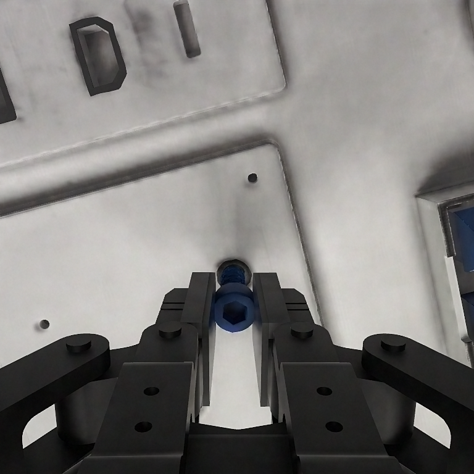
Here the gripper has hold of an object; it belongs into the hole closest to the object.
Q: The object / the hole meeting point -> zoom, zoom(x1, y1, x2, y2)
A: zoom(180, 230, 280, 330)
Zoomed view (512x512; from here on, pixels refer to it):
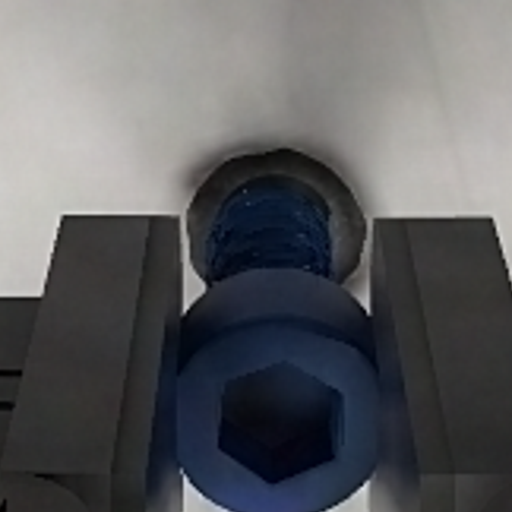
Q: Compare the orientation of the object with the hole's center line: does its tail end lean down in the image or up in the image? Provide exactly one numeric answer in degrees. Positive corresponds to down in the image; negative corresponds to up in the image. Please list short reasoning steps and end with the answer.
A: Leading end at [269, 241]
20 mm back along its center line: [275, 364]
If it were straight, that would be at [271, 326]
The difference has a component of 38.7 px down in the image
At about 16.41 px/mm, that's 38.7 / 16.41 = 2.4 mm
Its tail end leans asin(2.4 / 20) = 7° that way, so its leading end points up in the image
Answer: 7
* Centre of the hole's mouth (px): [274, 234]
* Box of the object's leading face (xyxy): [207, 183, 330, 299]
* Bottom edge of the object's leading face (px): [269, 299]
